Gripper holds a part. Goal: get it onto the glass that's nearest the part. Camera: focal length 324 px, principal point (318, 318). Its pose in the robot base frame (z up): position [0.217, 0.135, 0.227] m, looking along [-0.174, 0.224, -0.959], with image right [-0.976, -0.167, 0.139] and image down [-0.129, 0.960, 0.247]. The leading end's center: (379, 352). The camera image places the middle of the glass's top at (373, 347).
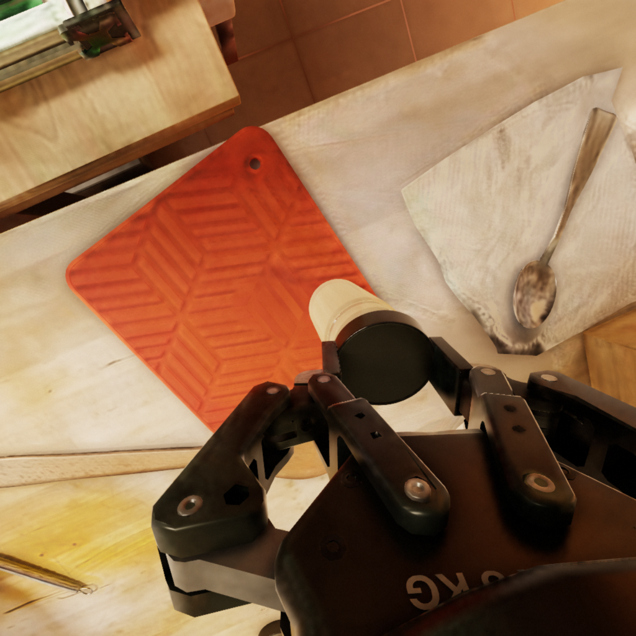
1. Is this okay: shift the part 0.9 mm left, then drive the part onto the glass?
No. Swing the part's rear end 6° right and 13° up in the image, pivoting on its leading end. Then make that move, and slide it straight on.
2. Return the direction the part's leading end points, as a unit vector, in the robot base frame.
[-0.07, -0.24, -0.97]
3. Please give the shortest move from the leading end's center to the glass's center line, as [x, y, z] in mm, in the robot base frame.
[0.9, 0.0, 0.0]
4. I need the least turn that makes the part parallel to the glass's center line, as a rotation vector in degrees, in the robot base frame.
[14, -4, 0]
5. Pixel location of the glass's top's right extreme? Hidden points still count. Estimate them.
(413, 345)
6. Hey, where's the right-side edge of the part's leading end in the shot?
(427, 353)
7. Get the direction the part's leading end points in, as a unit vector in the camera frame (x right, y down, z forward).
[-0.02, -0.46, 0.89]
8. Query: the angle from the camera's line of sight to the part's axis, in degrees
36°
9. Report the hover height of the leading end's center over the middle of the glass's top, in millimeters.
7.6 mm
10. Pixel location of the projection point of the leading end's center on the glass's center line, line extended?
(378, 352)
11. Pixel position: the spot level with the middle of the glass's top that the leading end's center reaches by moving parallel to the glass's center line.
(375, 348)
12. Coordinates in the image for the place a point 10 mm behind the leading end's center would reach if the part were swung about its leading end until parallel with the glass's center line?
(386, 360)
